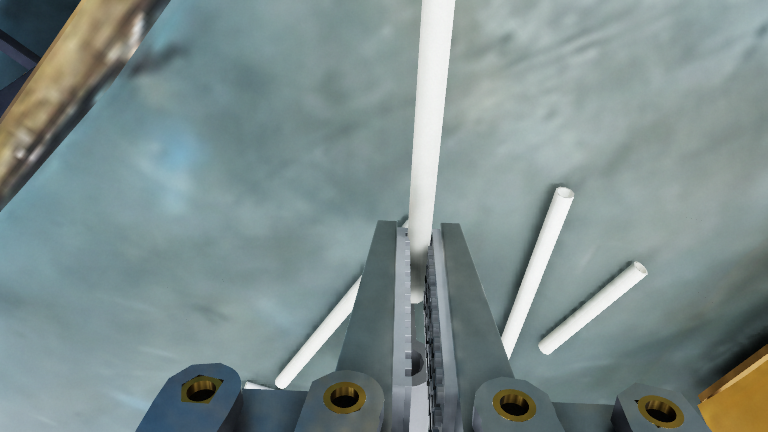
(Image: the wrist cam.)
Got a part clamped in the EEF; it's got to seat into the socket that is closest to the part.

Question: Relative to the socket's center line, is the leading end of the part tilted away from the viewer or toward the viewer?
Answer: Away
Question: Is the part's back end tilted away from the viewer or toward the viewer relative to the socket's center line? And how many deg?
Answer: Toward, 4°
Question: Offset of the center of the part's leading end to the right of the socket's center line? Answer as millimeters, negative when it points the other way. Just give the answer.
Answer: 0
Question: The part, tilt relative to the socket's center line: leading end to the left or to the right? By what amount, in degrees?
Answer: 0°
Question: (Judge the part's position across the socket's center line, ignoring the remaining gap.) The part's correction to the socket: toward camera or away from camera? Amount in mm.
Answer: Away from camera, 3 mm.
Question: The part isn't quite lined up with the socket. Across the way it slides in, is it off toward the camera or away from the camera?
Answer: toward
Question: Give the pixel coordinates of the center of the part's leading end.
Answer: x=414, y=295
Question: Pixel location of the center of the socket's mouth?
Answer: x=407, y=361
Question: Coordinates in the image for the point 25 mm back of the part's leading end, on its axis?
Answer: x=420, y=226
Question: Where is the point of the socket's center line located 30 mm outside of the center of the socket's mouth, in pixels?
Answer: x=413, y=293
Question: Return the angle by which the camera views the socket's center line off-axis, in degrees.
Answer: 36°
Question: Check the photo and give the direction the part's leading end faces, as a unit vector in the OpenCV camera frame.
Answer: [-0.02, 0.72, 0.69]
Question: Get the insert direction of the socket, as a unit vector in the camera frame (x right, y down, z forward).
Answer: [-0.02, 0.76, 0.65]
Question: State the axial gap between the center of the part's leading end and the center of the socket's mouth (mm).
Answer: 33 mm
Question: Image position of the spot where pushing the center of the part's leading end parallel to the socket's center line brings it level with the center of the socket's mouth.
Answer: x=408, y=371
